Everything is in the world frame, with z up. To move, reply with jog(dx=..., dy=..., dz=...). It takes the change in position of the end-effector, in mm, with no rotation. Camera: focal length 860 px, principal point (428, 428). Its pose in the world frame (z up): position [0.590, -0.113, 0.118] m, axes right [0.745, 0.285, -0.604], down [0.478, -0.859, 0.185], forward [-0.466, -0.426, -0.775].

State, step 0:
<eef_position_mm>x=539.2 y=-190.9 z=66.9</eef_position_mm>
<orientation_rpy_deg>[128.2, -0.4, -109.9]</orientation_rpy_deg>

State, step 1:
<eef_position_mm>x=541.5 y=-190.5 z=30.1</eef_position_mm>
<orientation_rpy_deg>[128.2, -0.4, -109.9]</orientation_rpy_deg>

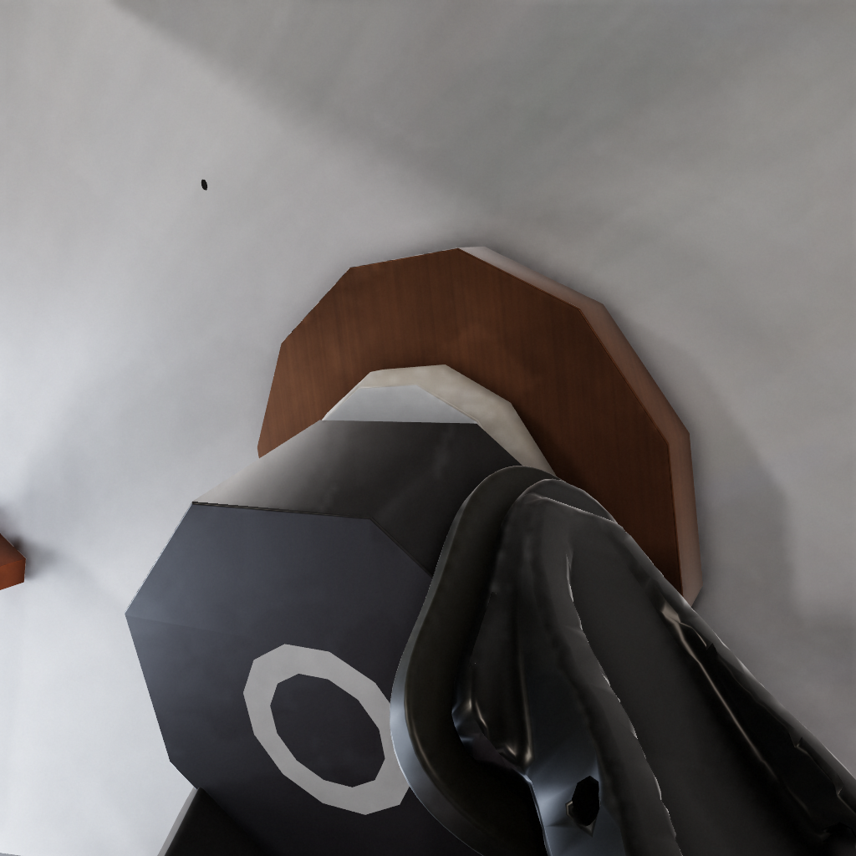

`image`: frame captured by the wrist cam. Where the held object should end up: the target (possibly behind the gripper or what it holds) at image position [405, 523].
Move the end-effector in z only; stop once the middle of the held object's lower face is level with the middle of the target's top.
jog(dx=0.0, dy=0.0, dz=-7.6)
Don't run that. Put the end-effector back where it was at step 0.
jog(dx=-2.3, dy=-0.4, dz=36.8)
